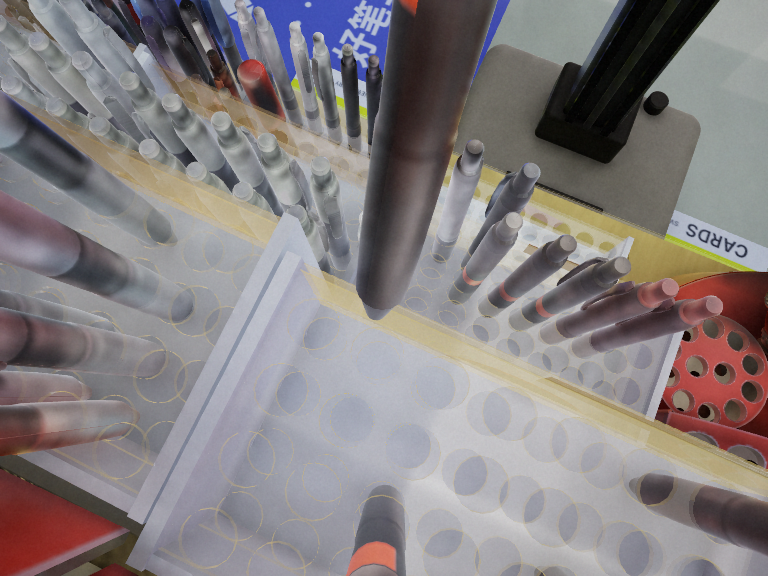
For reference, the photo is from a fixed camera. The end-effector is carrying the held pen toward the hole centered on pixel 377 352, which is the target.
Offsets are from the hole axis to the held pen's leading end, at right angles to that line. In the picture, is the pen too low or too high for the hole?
It's too high in the picture.
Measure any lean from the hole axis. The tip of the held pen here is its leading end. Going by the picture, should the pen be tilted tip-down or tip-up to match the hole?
tip-up
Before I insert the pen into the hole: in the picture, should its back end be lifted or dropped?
Dropped
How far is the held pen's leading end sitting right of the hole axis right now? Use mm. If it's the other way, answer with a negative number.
-0.4
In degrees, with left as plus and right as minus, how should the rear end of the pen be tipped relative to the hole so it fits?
+5.3°
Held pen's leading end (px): [375, 313]
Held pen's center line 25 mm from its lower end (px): [387, 256]
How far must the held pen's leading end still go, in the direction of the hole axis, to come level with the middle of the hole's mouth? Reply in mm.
Can't tell exactly from nearly end-on: probably 12 to 27 mm. A look from the side would settle it.
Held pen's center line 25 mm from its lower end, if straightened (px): [374, 286]
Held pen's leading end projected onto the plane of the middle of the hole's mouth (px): [375, 326]
